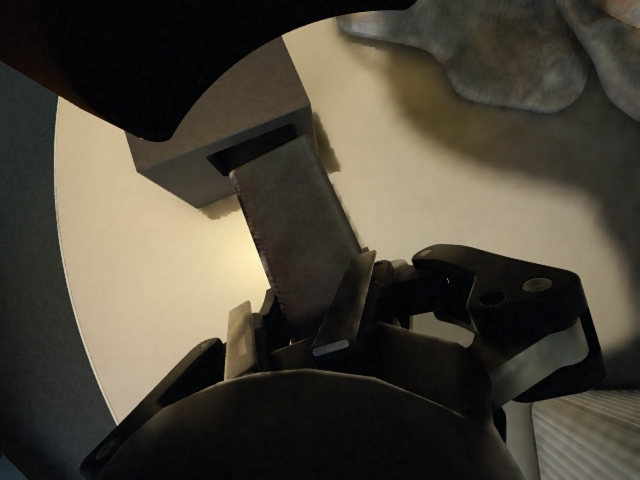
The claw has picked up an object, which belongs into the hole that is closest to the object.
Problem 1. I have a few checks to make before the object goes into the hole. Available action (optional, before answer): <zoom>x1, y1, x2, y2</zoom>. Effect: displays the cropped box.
<zoom>130, 70, 400, 340</zoom>
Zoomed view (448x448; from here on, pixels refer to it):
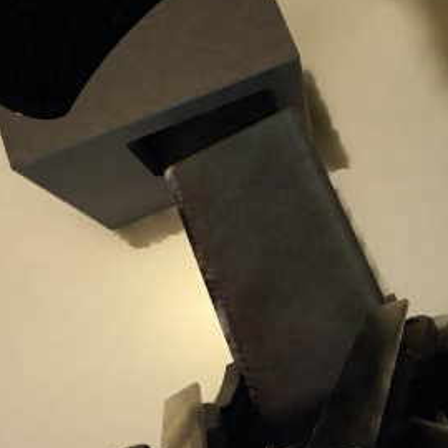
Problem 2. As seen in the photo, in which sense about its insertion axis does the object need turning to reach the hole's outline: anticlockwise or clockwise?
clockwise
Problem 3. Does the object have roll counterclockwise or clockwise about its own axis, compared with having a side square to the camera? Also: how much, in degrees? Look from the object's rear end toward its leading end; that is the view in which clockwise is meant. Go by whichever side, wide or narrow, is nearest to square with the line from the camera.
Counterclockwise, 10.2°
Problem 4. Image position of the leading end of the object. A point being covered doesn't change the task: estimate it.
(239, 152)
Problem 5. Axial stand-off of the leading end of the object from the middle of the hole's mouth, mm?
10.4 mm
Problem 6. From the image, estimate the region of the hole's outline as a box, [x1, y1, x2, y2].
[123, 85, 283, 178]
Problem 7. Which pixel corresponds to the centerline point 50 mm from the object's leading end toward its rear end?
(290, 275)
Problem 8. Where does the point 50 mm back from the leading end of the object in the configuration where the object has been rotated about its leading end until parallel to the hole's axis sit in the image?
(289, 278)
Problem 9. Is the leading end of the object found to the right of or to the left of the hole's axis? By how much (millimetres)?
Right, 7.6 mm
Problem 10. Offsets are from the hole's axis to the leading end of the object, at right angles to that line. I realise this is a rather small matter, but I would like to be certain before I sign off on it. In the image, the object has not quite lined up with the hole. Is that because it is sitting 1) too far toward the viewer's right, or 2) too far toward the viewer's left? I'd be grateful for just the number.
1
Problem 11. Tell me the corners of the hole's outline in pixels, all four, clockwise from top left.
(123, 144), (273, 85), (283, 127), (156, 178)
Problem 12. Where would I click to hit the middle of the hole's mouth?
(210, 135)
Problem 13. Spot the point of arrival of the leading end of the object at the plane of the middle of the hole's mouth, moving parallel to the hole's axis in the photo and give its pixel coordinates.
(229, 127)
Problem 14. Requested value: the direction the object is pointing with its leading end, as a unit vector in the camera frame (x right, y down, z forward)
[-0.38, -0.89, 0.25]
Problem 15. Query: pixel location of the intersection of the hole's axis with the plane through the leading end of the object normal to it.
(219, 160)
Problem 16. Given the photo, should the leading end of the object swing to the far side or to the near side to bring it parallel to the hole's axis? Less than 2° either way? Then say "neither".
Near side
